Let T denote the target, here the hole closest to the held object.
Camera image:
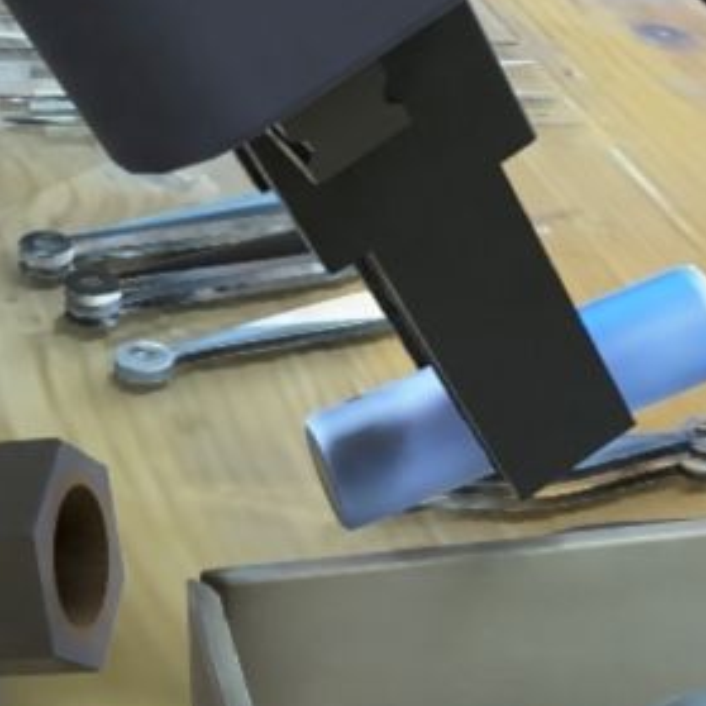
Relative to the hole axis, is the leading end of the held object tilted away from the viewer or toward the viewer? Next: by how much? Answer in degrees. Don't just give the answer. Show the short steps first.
If it were straight, the held object would be seen about 76° from end-on
It's seen about 97° from end-on
Its tail end leans 97 - 76 = 21° away from the viewer, so its leading end points toward the viewer
Answer: toward, 21°
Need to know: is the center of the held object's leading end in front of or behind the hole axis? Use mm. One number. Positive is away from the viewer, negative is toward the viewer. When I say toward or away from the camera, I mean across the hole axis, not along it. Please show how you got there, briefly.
Leading end at (323, 476), hole at (82, 556)
Gap along the axis ≈ 30.1 mm
Pushed straight in, it lands at (75, 492)
Its miss has a component of 3.1 px toward the viewer
Scale that way ≈ 3.17 px/mm
Offset = 3.1 / 3.17 = 1.0 mm
Answer: -1.0
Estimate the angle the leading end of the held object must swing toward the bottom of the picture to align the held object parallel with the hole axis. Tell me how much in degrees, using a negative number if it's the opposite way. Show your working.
Leading end at (323, 476)
30 mm back along its center line: (557, 381)
If it were straight, that would be at (584, 459)
The difference has a component of 83.3 px toward the top of the picture
At about 8.71 px/mm, that's 83.3 / 8.71 = 9.6 mm
Its tail end leans asin(9.6 / 30) = 19° that way, so its leading end points toward the bottom of the picture
Answer: -19
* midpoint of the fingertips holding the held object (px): (530, 409)
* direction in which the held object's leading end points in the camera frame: [-0.91, 0.36, -0.18]
